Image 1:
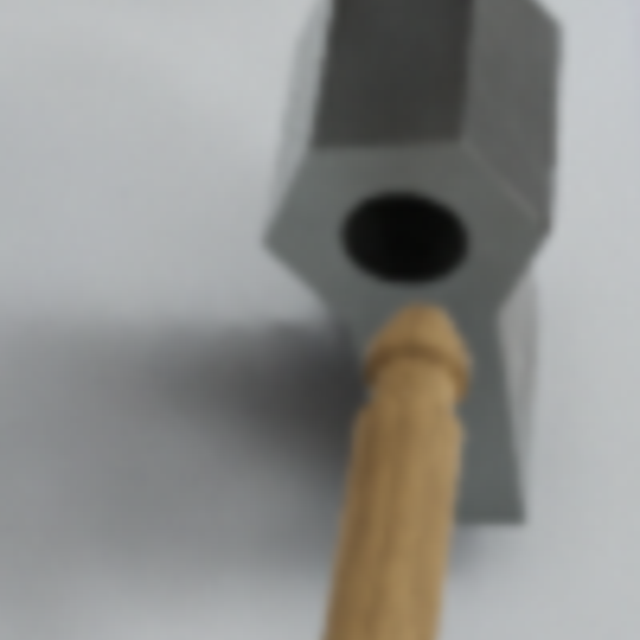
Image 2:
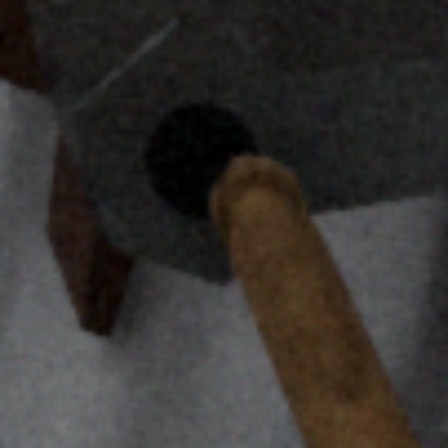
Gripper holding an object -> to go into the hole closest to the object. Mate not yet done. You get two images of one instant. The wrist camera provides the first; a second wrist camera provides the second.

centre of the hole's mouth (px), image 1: (404, 239)
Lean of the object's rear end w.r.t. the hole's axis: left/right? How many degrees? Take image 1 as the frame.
1° left
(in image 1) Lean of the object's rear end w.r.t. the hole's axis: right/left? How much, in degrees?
1° left
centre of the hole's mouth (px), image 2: (203, 163)
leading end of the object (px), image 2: (246, 181)
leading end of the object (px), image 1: (422, 324)
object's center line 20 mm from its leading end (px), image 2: (290, 280)
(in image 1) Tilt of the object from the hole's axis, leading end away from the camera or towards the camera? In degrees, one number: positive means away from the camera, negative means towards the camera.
+1
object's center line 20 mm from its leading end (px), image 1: (403, 472)
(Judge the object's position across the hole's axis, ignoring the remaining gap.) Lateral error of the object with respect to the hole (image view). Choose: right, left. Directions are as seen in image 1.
Right
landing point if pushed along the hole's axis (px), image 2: (226, 140)
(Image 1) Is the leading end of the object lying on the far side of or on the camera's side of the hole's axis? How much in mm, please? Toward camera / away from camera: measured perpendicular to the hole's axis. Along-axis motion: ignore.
2.5 mm to the far side
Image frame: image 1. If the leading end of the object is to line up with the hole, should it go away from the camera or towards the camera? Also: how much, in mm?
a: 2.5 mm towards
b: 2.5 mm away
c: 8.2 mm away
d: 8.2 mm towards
a
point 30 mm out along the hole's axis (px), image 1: (378, 461)
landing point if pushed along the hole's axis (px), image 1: (429, 260)
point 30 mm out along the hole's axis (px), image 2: (270, 305)
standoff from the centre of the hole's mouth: 9.3 mm
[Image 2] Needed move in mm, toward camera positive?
-1.1 mm
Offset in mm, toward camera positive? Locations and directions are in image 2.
1.1 mm
